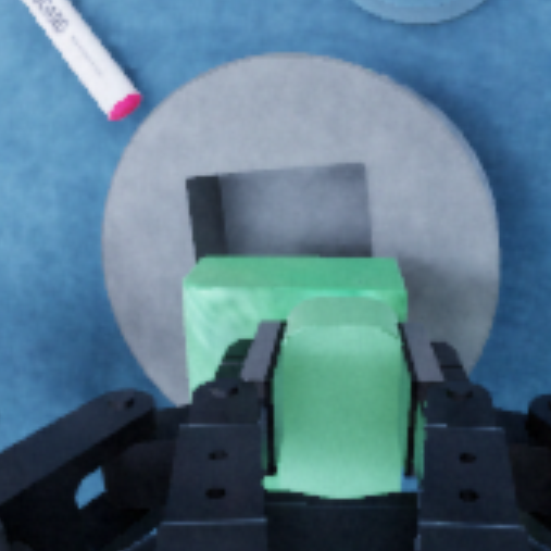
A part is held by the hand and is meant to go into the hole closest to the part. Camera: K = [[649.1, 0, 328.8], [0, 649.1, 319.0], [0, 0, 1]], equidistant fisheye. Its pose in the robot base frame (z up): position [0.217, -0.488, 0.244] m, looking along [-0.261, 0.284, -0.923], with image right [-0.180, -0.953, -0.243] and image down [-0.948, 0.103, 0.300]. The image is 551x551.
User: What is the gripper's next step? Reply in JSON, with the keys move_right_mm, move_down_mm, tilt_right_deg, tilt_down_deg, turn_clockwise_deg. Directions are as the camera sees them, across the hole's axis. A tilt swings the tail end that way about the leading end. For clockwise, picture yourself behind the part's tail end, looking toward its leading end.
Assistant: {"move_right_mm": -9.2, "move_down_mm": -24.4, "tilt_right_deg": -13, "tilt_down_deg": 0, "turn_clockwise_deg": -6}

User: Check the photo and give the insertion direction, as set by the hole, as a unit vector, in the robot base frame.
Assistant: [0.00, 0.00, -1.00]

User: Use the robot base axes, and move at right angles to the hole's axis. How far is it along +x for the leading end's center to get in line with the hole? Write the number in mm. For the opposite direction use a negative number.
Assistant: 25.7

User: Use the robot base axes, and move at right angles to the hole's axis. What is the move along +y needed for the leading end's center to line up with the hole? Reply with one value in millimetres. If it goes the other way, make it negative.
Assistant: 4.5

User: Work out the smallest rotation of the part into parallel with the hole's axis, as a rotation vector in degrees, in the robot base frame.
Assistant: [-12, 3, 0]

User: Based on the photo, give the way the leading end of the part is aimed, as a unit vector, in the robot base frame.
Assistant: [0.05, 0.22, -0.98]

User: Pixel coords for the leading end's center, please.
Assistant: [299, 355]

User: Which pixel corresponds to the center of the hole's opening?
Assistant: [281, 270]

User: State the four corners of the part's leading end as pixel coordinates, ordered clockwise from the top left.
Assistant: [200, 255], [396, 256], [389, 444], [213, 441]

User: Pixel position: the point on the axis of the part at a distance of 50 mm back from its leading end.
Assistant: [286, 429]

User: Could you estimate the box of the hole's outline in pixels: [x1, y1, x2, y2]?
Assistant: [184, 161, 381, 365]

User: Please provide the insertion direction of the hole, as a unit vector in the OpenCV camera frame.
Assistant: [0.24, -0.30, 0.92]

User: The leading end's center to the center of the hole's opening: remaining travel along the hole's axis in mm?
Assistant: Hard to tell from this far: about 0 to 17 mm. A closer look would settle it.

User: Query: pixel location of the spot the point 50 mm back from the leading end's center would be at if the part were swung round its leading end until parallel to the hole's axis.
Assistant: [242, 424]

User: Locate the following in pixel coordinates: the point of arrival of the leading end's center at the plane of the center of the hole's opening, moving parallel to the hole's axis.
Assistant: [309, 342]
